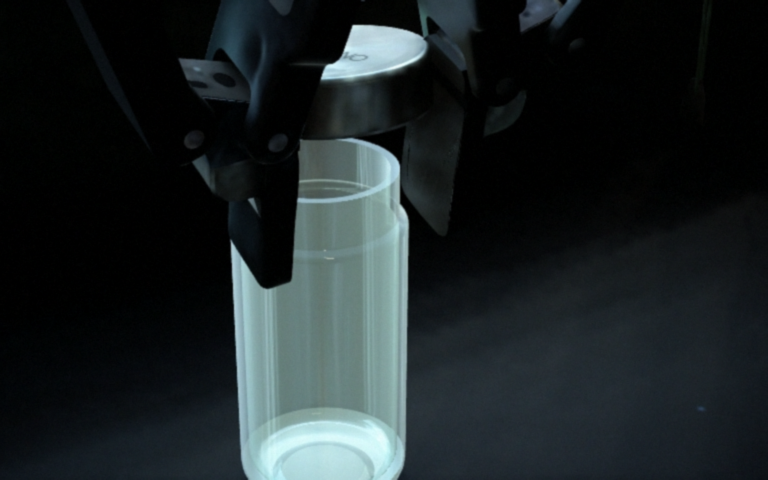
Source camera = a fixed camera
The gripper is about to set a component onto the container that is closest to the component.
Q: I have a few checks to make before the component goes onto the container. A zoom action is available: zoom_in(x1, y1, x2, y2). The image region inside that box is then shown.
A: zoom_in(130, 0, 490, 360)
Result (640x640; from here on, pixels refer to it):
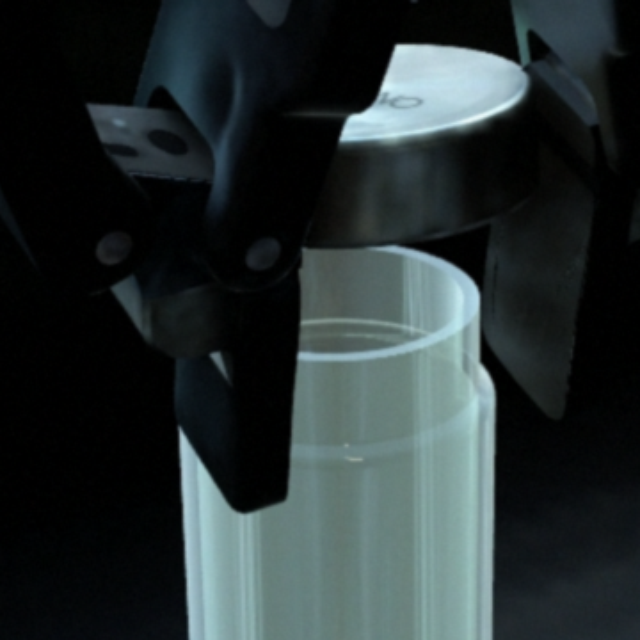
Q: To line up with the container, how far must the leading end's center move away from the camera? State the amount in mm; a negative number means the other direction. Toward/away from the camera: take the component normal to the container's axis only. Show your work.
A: Leading end at (368, 191), container at (335, 297)
Gap along the axis ≈ 16.9 mm
Pushed straight on, it lands at (368, 312)
Its miss has a component of 15.1 px toward the camera
Scale that way ≈ 3.18 px/mm
Offset = 15.1 / 3.18 = 4.7 mm
Answer: 4.7
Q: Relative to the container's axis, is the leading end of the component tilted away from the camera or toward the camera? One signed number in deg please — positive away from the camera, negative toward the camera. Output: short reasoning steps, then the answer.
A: Leading end at (368, 191)
10 mm back along its center line: (362, 116)
If it were straight, that would be at (368, 118)
The difference has a component of 2.0 px away from the camera
At about 2.81 px/mm, that's 2.0 / 2.81 = 0.7 mm
Its tail end leans asin(0.7 / 10) = 4° that way, so its leading end points toward the camera
Answer: -4
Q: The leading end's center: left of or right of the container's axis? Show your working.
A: Leading end at (368, 191), container at (335, 297)
Gap along the axis ≈ 16.9 mm
Pushed straight on, it lands at (368, 312)
Its miss has a component of 33.3 px right
Scale that way ≈ 7.61 px/mm
Offset = 33.3 / 7.61 = 4.4 mm
Answer: Right
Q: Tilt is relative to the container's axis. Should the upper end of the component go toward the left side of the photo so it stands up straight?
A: No
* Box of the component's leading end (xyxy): [197, 140, 540, 250]
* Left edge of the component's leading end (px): (196, 204)
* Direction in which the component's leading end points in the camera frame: [0.06, 0.92, 0.40]
